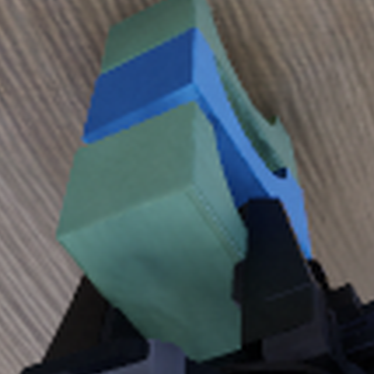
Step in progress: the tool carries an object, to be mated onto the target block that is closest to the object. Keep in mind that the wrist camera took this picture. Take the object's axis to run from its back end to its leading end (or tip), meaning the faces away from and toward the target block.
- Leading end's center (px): [199, 220]
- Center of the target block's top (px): [202, 204]
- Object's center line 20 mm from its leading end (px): [198, 280]
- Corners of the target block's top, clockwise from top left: [77, 138], [194, 81], [315, 261], [209, 304]
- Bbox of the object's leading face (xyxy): [74, 96, 310, 318]
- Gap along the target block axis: 3.2 mm
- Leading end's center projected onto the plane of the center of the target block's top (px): [199, 211]
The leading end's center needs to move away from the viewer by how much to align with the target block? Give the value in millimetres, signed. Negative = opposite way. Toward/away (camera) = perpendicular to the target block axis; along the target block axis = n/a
-2.1
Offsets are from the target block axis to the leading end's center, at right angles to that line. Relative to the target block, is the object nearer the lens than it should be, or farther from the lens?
Farther
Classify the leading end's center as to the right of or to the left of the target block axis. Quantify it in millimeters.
0.6 mm left
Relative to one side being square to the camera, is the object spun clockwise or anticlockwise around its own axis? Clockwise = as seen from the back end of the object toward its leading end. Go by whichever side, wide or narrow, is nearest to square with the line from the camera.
Anticlockwise
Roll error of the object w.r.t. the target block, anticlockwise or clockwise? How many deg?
2 deg clockwise
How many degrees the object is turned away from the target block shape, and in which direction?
2° clockwise
